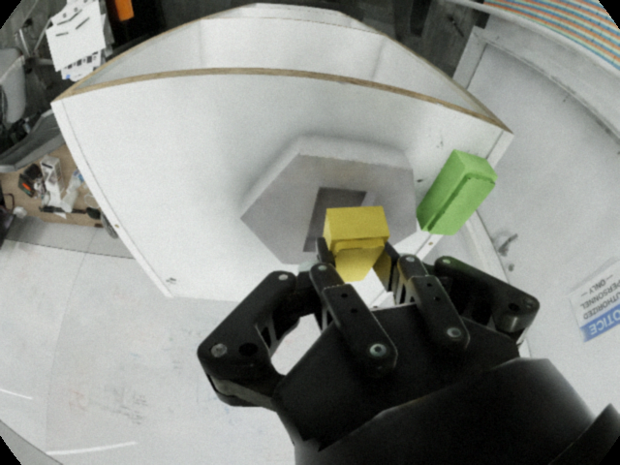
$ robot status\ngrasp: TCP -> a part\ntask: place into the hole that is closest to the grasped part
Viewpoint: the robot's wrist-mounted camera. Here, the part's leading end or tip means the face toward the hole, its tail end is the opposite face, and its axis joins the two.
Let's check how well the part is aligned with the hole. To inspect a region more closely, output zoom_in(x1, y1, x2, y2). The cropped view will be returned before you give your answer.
zoom_in(220, 130, 420, 330)
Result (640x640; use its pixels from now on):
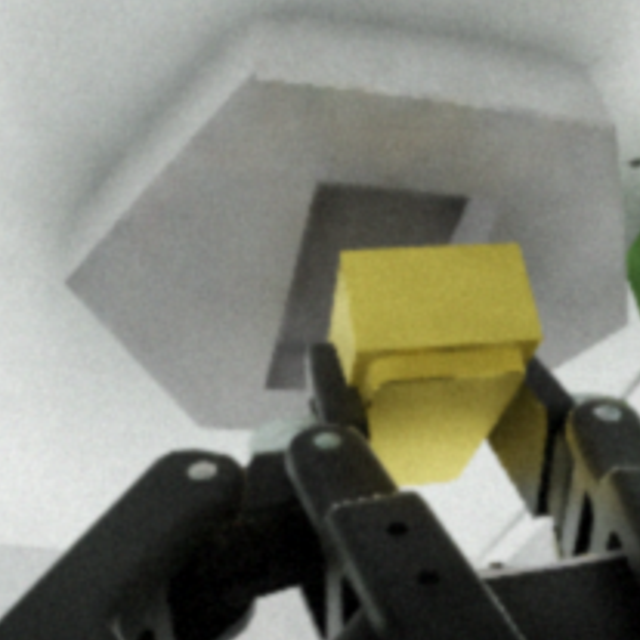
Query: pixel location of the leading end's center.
(405, 334)
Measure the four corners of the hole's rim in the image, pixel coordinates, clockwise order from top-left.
(316, 180), (505, 201), (407, 396), (264, 388)
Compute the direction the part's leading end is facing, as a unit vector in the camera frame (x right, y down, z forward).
[-0.09, -0.88, 0.48]
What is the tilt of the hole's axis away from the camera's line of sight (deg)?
52°
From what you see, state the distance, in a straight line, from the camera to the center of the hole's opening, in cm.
17.4 cm
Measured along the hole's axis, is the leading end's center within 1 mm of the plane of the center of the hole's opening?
No
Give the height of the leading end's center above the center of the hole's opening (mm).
8 mm
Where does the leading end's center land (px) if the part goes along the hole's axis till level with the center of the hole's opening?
(400, 302)
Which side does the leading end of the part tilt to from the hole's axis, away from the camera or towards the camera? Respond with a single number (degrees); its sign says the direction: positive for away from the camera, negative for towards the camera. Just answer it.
-9
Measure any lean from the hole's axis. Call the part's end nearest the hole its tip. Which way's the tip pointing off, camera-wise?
Toward the camera.
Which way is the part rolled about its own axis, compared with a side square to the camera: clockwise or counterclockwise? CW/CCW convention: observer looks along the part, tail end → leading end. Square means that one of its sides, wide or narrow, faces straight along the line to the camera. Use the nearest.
Clockwise
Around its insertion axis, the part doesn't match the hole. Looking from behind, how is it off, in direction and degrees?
Counter-clockwise by 8°
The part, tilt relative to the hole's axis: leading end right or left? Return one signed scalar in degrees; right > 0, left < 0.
-1
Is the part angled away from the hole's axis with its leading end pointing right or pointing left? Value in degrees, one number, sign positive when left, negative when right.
1
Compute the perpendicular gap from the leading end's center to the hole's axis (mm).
6 mm
